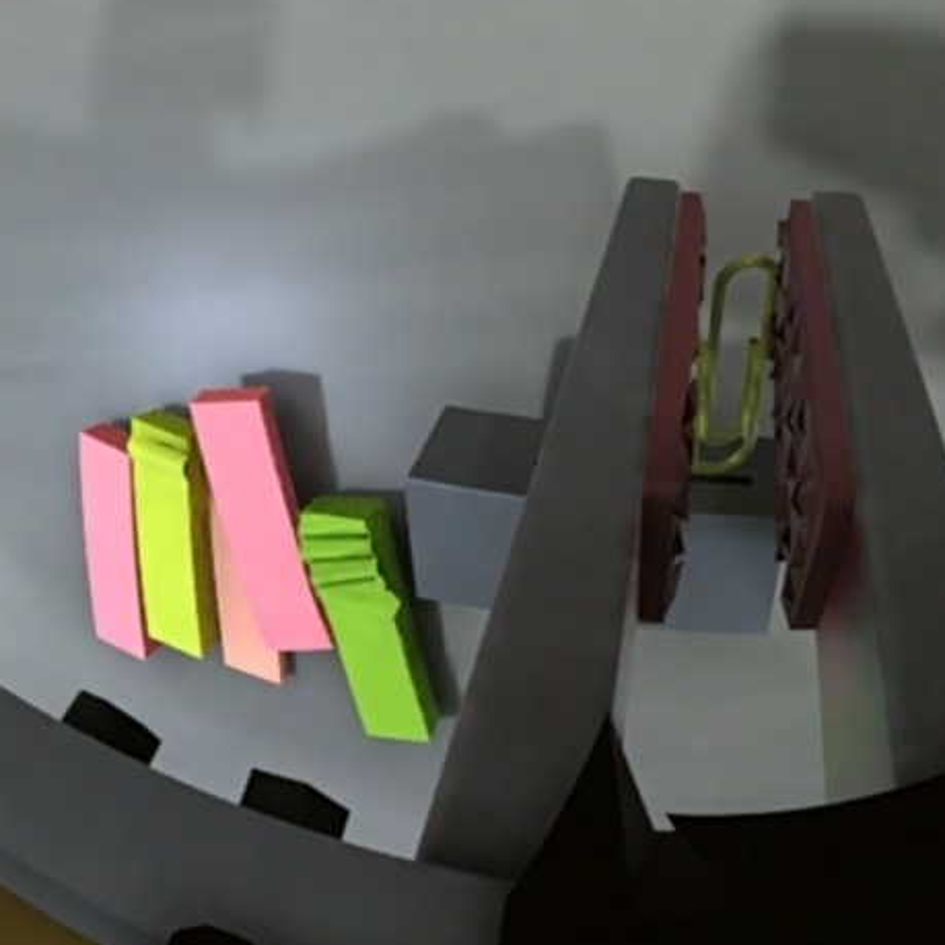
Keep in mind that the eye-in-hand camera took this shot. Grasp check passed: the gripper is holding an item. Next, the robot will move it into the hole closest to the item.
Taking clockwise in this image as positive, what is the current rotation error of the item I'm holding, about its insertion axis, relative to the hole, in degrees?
-22°
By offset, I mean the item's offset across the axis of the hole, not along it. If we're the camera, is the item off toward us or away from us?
toward us
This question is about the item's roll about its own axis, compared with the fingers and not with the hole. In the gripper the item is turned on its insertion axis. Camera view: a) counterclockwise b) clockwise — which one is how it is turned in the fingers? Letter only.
a
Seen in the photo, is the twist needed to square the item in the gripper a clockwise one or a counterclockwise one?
It's a clockwise twist.
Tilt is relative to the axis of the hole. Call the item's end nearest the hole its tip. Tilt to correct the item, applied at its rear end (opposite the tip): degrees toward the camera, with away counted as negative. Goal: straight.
-14°
